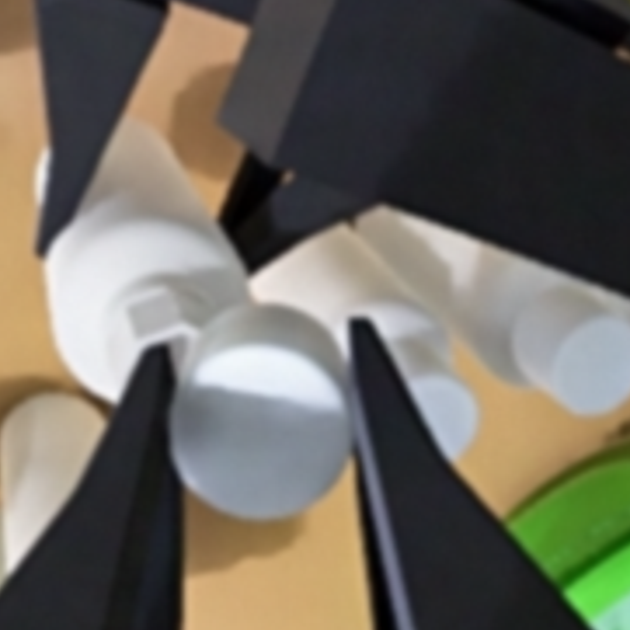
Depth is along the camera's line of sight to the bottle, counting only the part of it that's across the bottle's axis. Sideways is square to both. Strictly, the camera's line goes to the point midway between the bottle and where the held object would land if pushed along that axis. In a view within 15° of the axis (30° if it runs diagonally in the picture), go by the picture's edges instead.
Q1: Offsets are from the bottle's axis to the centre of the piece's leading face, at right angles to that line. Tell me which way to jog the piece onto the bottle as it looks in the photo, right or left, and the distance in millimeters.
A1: Left, 12.0 millimeters
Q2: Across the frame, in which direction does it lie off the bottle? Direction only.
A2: right
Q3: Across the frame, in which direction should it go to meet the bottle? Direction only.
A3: left
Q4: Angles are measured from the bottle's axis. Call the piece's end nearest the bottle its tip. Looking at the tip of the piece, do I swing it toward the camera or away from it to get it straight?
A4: Toward
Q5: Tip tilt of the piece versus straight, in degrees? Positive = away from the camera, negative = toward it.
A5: +12°
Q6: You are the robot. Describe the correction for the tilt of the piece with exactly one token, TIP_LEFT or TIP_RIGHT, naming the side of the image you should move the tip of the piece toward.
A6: TIP_LEFT
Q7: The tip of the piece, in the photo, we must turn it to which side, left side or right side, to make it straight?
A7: left
